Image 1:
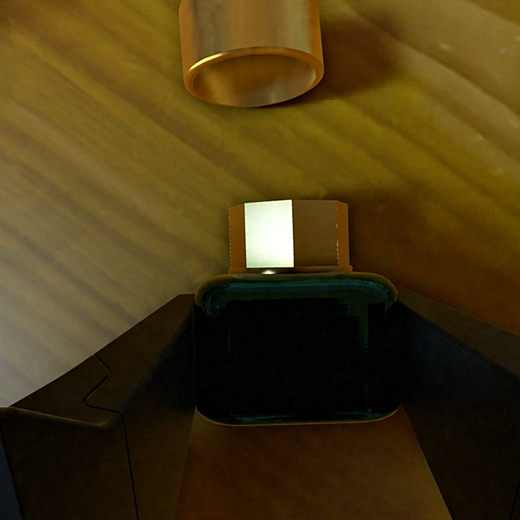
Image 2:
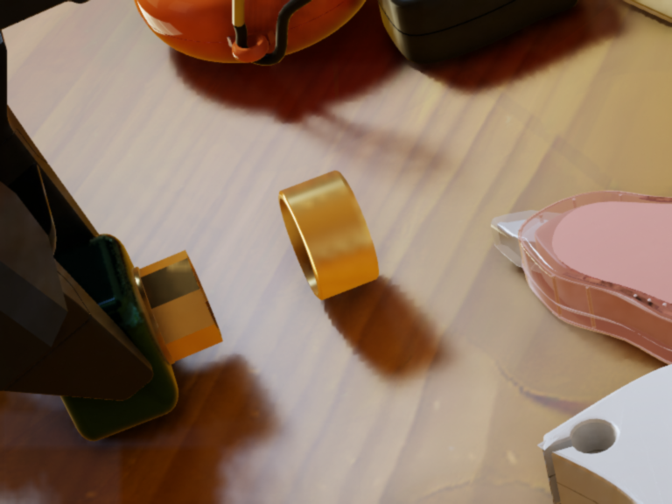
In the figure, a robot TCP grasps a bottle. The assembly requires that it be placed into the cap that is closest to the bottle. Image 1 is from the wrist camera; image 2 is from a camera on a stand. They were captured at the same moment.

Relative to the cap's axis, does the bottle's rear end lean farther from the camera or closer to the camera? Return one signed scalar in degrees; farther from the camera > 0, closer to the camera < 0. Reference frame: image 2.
4

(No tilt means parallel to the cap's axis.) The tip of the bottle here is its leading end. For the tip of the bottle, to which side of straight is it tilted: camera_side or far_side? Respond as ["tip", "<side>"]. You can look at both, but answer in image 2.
["tip", "camera_side"]

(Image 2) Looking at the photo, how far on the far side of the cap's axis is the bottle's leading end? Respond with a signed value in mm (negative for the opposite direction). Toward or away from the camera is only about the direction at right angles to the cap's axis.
-4
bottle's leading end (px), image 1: (288, 204)
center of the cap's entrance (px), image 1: (254, 82)
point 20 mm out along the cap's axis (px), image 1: (261, 172)
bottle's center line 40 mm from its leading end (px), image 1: (292, 390)
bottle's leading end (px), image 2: (205, 295)
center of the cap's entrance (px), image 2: (298, 246)
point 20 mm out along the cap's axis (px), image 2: (226, 273)
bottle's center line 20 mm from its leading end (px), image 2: (132, 323)
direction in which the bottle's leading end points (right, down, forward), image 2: [0.93, -0.36, 0.05]
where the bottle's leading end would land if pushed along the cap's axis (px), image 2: (304, 257)
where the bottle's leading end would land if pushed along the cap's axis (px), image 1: (277, 80)
